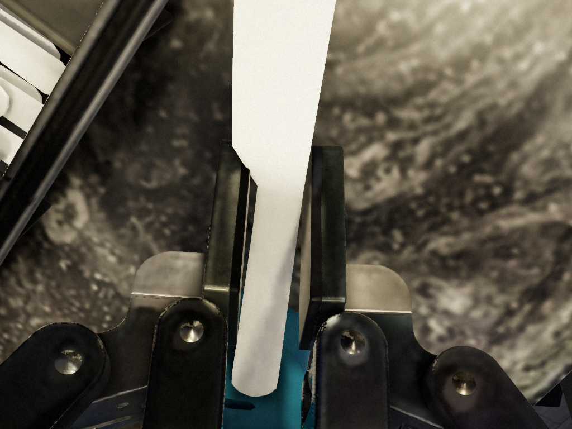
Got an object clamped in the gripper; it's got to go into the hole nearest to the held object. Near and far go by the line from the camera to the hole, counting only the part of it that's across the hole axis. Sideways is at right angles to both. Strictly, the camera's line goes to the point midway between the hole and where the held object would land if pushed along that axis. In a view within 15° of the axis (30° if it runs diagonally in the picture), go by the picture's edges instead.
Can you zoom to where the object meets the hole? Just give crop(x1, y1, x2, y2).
crop(170, 259, 340, 429)
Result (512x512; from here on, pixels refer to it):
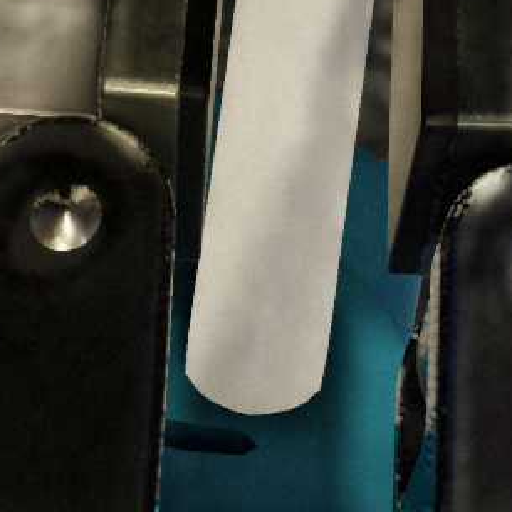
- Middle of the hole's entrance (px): (185, 436)
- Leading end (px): (250, 407)
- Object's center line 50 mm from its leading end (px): (282, 64)
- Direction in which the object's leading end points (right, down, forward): [-0.08, 0.72, 0.69]
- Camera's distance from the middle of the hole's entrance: 18.9 cm
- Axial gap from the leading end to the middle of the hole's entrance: 1.0 mm
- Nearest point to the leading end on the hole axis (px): (186, 433)
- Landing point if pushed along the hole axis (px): (249, 410)

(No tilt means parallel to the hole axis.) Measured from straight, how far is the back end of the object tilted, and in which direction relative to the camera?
11°, away from the camera

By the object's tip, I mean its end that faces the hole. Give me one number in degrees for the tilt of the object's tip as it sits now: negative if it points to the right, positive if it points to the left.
-12°

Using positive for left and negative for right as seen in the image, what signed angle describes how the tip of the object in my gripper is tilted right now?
-12°

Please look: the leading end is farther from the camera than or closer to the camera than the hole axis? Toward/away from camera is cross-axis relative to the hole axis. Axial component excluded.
Farther

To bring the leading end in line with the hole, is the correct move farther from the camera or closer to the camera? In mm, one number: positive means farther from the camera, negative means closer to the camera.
-5.1
